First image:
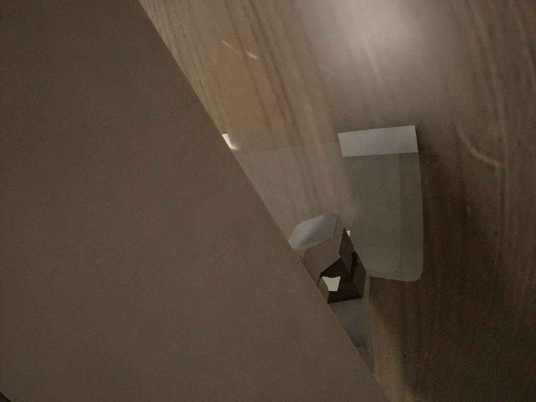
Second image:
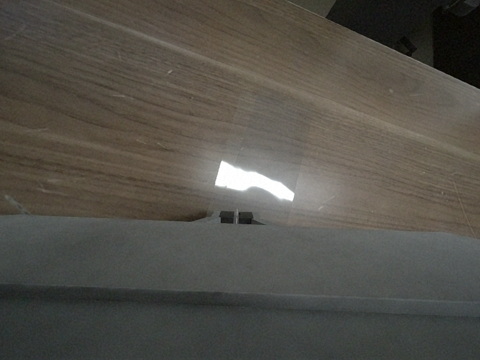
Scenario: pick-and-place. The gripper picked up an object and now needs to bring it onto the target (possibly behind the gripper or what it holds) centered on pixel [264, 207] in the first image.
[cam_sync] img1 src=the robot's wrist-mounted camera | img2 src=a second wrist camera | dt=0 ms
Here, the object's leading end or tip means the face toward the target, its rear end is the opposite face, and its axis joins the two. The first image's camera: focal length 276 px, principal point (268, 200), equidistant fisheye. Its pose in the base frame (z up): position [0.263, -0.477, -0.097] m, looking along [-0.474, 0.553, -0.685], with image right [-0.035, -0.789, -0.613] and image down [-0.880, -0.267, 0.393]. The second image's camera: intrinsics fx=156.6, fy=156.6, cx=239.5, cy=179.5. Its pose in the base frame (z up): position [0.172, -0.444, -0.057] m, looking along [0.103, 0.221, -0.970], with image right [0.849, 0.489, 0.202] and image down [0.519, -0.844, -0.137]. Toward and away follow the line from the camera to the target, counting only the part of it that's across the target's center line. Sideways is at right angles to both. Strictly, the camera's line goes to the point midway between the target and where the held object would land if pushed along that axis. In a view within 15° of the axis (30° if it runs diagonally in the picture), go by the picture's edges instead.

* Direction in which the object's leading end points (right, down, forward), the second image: [-0.21, 0.15, 0.96]
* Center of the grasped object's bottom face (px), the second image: (268, 166)
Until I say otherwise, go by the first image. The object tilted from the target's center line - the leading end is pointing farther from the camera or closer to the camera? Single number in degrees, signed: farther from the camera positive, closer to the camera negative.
-1
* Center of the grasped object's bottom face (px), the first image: (246, 191)
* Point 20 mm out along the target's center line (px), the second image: (263, 166)
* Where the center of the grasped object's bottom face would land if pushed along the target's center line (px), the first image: (249, 189)
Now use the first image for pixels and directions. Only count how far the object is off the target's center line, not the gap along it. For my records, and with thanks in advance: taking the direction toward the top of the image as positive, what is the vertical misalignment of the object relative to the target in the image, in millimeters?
+11.9 mm
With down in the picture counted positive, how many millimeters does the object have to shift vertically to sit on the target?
11.9 mm
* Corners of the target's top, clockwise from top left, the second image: (241, 86), (301, 109), (271, 267), (195, 253)
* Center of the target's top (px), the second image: (255, 171)
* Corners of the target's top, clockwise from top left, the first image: (169, 161), (415, 124), (423, 284), (199, 243)
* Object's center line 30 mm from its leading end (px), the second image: (284, 157)
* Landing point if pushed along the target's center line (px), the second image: (267, 167)
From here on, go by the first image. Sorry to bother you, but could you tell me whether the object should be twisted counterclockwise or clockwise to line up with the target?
Counterclockwise
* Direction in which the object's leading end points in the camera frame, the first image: [0.63, -0.38, 0.68]
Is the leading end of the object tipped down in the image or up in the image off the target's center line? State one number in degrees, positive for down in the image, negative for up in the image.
1
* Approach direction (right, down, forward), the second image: [-0.20, 0.14, 0.97]
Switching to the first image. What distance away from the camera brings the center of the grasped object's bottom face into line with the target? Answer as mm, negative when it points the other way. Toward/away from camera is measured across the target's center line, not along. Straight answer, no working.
-2.5
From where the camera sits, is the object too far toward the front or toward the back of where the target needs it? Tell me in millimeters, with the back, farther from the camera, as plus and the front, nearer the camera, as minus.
+2.5 mm
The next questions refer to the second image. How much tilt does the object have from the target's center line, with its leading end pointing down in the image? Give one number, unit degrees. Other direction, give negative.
0
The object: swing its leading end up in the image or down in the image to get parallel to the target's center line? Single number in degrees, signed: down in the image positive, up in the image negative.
0
